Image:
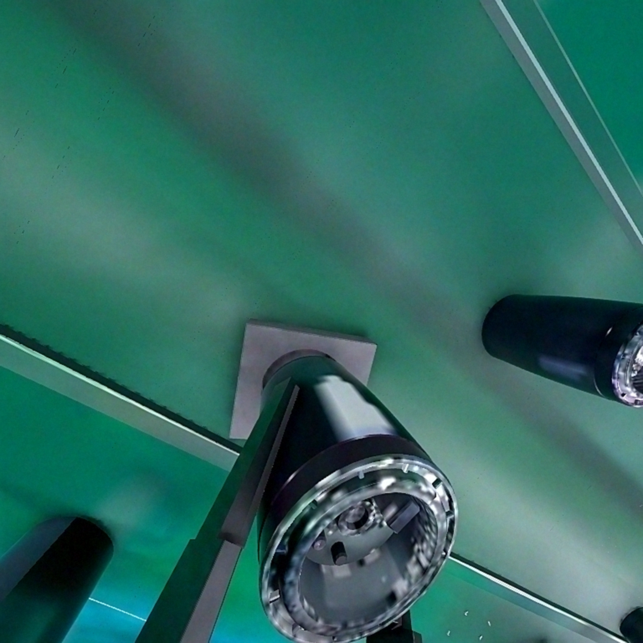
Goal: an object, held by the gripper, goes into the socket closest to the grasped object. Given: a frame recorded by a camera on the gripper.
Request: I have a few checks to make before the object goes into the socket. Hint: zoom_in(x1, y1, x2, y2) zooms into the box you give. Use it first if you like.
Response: zoom_in(130, 243, 530, 643)
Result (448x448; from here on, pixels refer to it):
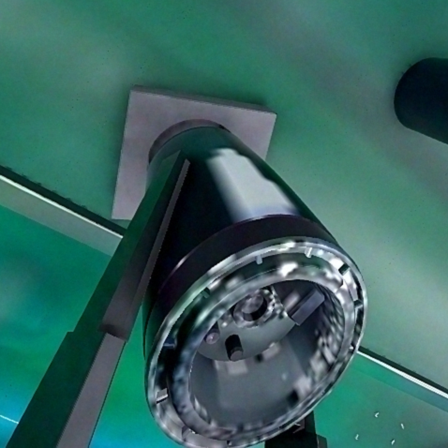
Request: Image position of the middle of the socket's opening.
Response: (195, 164)
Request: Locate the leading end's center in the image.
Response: (202, 178)
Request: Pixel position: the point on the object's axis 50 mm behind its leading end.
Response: (225, 237)
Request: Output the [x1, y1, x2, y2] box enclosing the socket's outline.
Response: [146, 119, 241, 206]
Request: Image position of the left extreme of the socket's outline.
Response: (147, 175)
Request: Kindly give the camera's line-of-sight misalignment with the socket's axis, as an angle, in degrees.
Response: 29°
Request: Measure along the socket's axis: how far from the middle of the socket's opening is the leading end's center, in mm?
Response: 24.3 mm
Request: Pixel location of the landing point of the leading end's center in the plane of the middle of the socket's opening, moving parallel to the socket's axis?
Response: (198, 159)
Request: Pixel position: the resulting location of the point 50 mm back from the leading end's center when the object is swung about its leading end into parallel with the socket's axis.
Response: (214, 243)
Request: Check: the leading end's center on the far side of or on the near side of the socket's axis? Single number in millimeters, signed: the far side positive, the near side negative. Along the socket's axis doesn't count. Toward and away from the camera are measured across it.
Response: -3.4
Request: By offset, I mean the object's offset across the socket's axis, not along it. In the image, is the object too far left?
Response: No
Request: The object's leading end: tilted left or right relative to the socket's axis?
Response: left
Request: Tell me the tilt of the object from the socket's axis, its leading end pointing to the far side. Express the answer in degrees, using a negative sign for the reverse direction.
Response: 1
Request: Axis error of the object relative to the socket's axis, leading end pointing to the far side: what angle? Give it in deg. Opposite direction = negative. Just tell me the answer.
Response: 1
